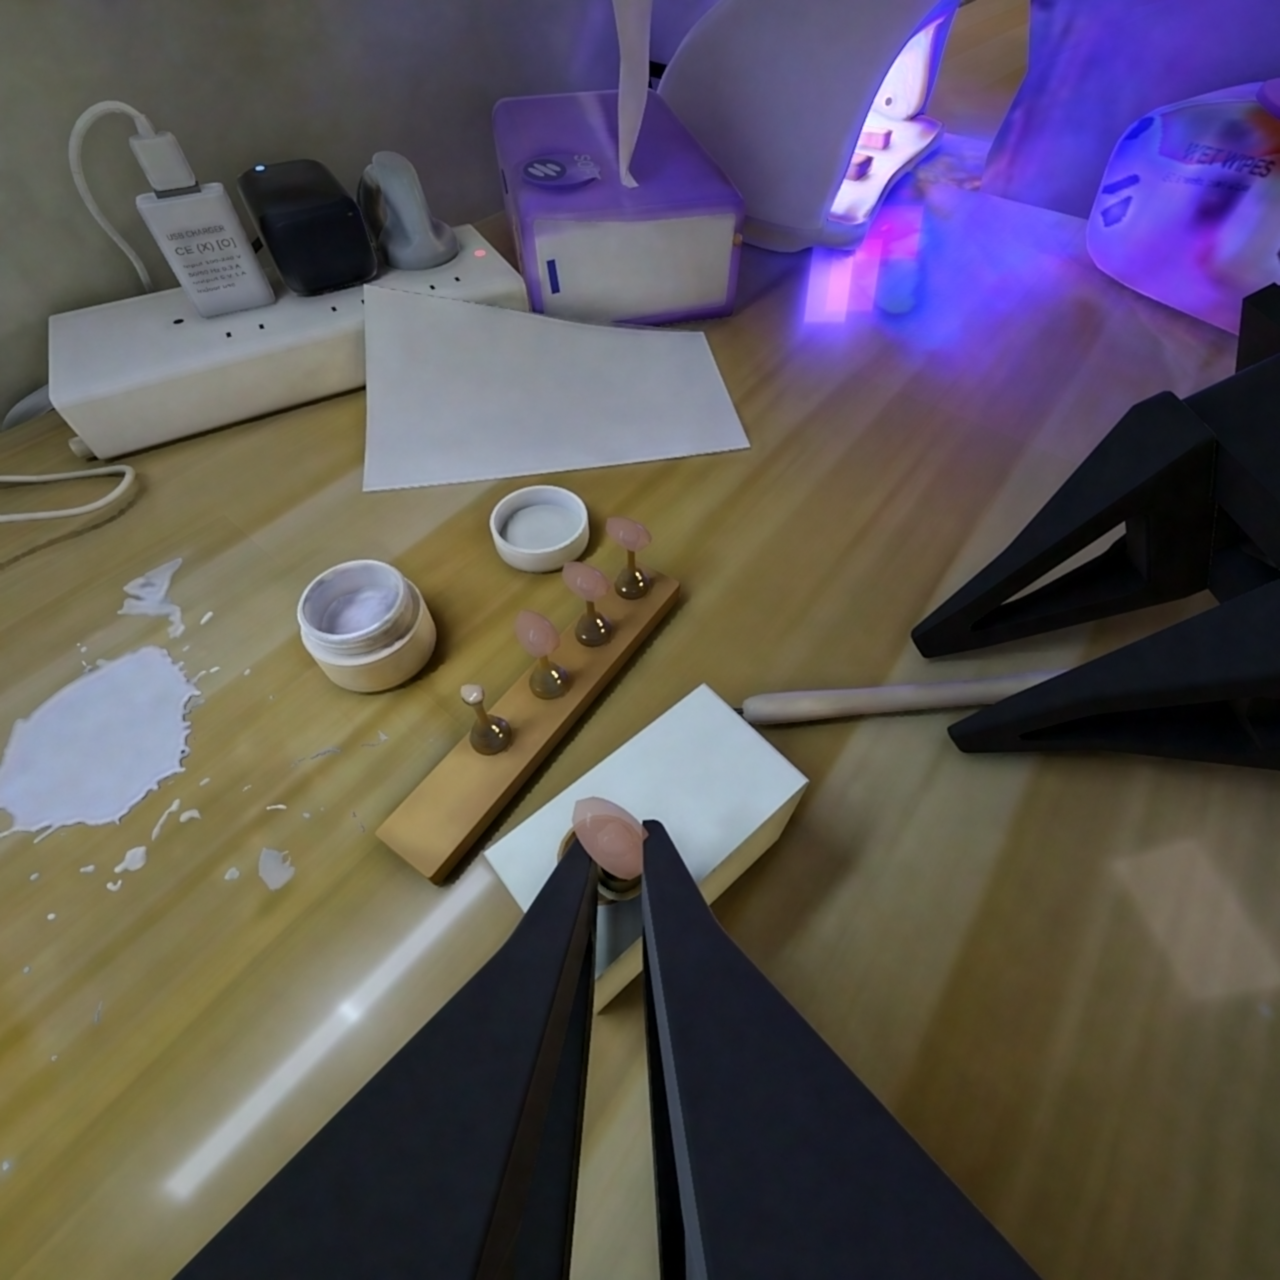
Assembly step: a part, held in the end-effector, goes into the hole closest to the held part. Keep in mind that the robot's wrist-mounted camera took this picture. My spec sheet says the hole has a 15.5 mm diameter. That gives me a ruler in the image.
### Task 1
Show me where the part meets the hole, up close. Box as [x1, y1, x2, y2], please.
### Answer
[530, 770, 740, 980]
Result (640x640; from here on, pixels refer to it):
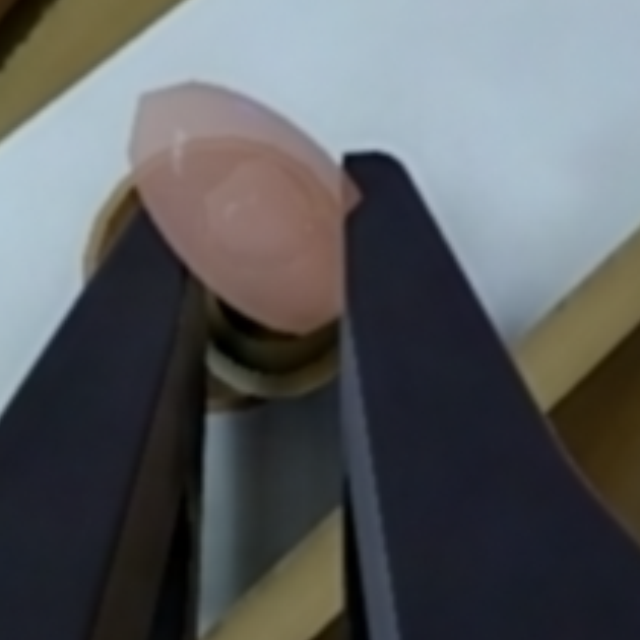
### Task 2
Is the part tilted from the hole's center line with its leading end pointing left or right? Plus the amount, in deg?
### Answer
Right, 1°
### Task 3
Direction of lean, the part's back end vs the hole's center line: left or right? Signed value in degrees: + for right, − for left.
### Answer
-1
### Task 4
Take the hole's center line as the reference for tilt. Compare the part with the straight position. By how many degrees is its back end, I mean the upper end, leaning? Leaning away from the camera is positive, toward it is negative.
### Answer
-5°
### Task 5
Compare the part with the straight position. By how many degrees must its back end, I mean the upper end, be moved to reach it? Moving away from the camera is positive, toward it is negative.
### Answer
+5°
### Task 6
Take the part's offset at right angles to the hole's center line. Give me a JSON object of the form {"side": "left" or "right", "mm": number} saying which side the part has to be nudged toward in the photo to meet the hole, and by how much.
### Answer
{"side": "left", "mm": 3}
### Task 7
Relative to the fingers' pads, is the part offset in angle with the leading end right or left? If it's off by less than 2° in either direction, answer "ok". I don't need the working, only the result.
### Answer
ok
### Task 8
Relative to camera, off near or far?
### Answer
Near
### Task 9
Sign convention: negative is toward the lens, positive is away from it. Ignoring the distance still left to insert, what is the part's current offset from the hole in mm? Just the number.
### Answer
-3
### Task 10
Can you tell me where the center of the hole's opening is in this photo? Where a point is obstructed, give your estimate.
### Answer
(218,268)
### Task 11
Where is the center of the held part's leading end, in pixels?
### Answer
(277,299)
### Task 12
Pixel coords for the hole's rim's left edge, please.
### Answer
(94,290)
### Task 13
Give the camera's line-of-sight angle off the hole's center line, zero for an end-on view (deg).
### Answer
17°
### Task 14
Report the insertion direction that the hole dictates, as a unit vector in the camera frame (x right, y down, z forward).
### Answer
[0.00, 0.58, 0.81]
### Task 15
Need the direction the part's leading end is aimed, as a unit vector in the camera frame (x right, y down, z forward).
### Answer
[0.01, 0.51, 0.86]
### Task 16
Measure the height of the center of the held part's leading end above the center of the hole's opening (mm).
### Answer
3 mm
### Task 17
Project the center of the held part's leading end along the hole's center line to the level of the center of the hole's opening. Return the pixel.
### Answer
(278,313)
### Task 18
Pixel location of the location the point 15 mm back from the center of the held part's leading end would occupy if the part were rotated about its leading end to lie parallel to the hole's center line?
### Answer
(269,221)
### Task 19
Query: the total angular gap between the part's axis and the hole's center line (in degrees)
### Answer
5°
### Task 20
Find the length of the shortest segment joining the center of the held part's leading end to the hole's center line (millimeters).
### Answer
5 mm
